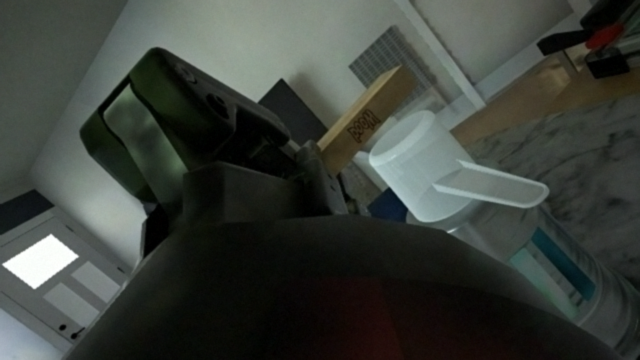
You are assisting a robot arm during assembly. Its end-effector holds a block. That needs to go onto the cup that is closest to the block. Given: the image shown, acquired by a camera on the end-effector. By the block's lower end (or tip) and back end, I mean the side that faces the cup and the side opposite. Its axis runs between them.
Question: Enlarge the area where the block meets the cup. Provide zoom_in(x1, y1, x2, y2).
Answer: zoom_in(270, 70, 460, 260)
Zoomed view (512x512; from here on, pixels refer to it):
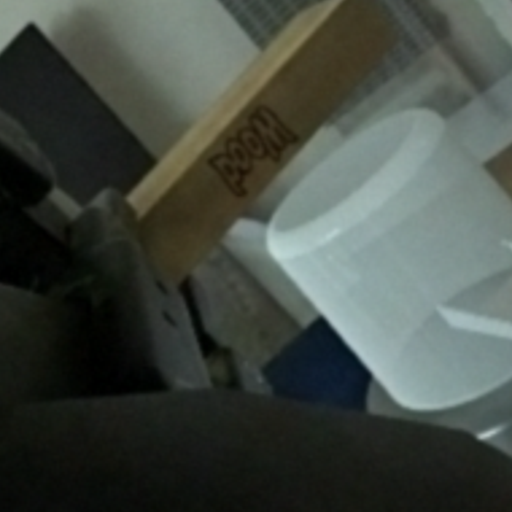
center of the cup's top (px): (340, 172)
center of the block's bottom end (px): (259, 170)
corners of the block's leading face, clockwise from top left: (336, 61), (402, 37), (164, 304), (122, 296)
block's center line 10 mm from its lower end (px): (228, 135)
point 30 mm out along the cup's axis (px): (249, 63)
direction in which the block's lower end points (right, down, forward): [0.68, 0.68, 0.28]
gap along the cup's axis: 12.3 mm
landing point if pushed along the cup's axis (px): (296, 213)

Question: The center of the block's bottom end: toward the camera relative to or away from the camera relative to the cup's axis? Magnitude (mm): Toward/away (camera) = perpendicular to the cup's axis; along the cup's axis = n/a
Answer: Hard to tell from this view: probably between 10.0 mm toward and 0.0 mm. A closer look or another angle would help.

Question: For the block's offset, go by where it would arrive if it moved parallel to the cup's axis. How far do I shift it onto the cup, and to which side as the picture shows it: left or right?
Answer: 12.4 mm to the right

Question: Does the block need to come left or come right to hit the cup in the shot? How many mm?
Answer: Right, 12.4 mm

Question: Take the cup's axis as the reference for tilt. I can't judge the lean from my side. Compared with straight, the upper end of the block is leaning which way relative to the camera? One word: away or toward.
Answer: toward

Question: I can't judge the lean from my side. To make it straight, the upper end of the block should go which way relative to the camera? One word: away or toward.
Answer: away
